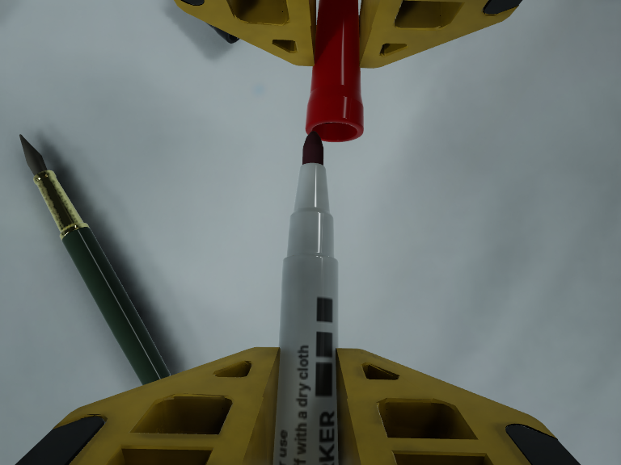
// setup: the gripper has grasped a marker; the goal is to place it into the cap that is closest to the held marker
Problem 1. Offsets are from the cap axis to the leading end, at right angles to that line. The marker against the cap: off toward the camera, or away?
toward the camera
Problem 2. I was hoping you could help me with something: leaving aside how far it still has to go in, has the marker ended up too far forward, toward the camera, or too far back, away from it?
forward
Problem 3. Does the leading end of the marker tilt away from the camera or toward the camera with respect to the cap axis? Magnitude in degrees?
away, 6°
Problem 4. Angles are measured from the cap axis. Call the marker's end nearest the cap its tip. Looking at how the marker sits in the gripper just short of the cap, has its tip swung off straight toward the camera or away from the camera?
Its tip has swung 6° away from the camera.
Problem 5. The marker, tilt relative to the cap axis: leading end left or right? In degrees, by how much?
left, 1°
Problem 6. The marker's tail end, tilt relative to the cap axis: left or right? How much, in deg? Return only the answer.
right, 1°
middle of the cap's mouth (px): [334, 132]
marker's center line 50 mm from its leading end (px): [307, 367]
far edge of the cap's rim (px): [333, 140]
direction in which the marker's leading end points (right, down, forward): [0.02, -0.96, 0.28]
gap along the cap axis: 3.5 mm
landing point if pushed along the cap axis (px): [314, 117]
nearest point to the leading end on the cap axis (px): [333, 146]
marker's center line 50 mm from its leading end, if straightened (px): [302, 366]
